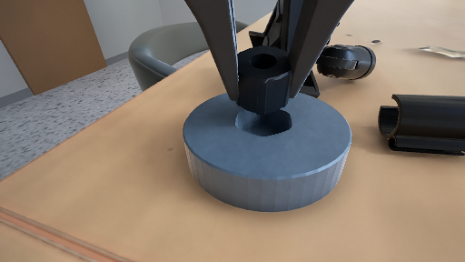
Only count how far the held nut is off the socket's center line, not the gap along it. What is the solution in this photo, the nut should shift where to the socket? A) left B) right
B

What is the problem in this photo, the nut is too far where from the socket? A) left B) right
A

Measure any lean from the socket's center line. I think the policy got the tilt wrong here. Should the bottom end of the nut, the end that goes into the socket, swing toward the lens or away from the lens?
toward

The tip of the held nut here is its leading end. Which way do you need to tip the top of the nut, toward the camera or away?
away

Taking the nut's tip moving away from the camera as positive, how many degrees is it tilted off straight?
16°

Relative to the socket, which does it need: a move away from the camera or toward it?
toward

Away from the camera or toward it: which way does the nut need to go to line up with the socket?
toward

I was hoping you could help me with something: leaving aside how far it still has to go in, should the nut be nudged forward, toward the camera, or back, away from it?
forward
